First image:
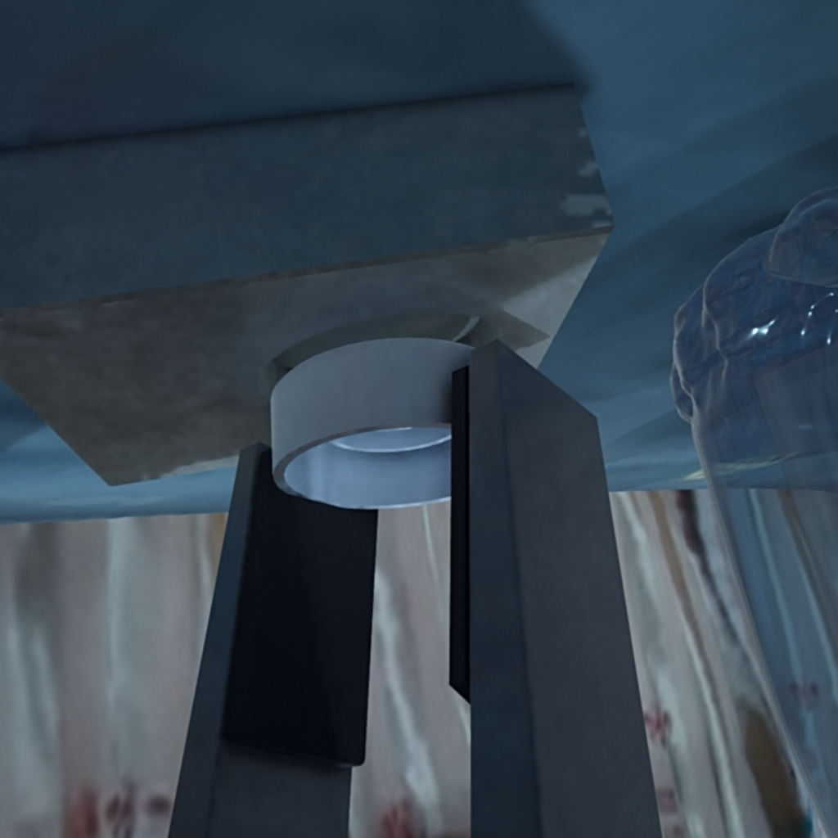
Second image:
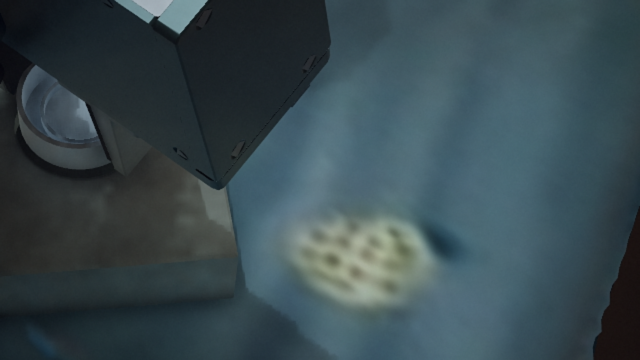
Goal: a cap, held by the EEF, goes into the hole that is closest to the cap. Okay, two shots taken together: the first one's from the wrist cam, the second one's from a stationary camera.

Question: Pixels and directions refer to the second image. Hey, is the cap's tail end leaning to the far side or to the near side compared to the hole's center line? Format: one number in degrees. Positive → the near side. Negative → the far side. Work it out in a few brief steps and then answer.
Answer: If it were straight, the cap would be seen about 39° from end-on
It's seen about 32° from end-on
Its tail end leans 39 - 32 = 7° to the near side, so its leading end points to the far side
So: 7
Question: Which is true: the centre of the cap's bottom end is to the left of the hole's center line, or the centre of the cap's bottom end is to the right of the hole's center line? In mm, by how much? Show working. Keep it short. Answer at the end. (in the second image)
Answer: Leading end at [81, 118], hole at [79, 127]
Gap along the axis ≈ 3.4 mm
Pushed straight in, it lands at [81, 125]
Its miss has a component of 1.7 px right
Scale that way ≈ 3.62 px/mm
Offset = 1.7 / 3.62 = 0.5 mm
So: right, 0.5 mm
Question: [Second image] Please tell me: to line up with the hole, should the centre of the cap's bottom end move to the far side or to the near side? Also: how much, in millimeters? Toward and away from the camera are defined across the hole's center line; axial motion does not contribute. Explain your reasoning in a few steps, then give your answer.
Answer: The second image: leading end at [81, 118], hole at [79, 127]
The first image: leading end at [392, 391], hole at [383, 368]
Let g be the gap along the axis, d the offset away from the second image's camera, and s the offset to the right in the second image
s ≈ 0.5 mm
In the second image it looks 2.6 mm out along the axis: 0.62 g + 0.79 d = 2.6
In the first image it looks 3.4 mm out along the axis: 0.94 g + 0.09 d + 0.34 s = 3.4
Solving: g = 3.4 mm, d = 0.6 mm
So: near side, 0.6 mm
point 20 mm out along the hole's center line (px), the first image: [410, 503]
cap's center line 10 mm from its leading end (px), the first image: [397, 456]
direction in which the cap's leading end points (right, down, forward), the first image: [-0.09, -0.92, 0.38]
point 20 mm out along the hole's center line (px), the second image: [80, 81]
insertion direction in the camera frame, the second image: [-0.10, 0.60, 0.79]
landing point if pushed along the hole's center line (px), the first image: [387, 369]
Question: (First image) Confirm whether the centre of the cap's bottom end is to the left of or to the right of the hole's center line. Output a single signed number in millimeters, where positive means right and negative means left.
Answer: 0.5
